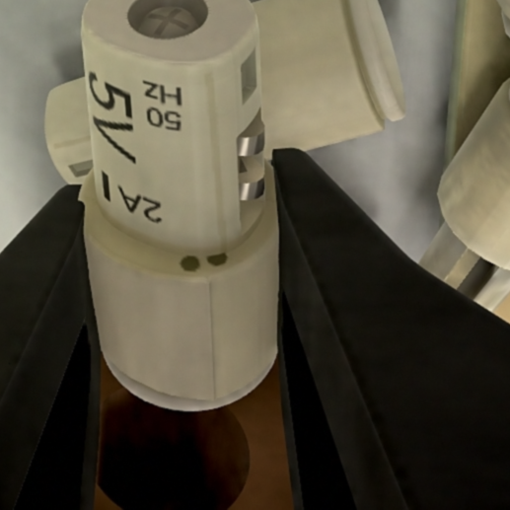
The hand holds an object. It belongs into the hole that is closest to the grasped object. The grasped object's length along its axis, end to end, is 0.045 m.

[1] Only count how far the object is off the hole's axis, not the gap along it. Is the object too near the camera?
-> Yes

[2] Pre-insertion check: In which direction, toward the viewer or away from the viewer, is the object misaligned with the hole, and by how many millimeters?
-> Toward the viewer, 6.2 mm

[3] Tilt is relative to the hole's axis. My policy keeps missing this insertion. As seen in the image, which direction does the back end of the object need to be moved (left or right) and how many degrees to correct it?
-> Right, 8 degrees
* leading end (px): (189, 339)
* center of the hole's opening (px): (165, 451)
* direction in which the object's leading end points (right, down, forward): [0.14, 0.72, 0.68]
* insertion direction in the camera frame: [0.01, 0.70, 0.72]
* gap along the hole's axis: 35.0 mm
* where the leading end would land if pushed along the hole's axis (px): (164, 495)
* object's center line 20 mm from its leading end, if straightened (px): (208, 220)
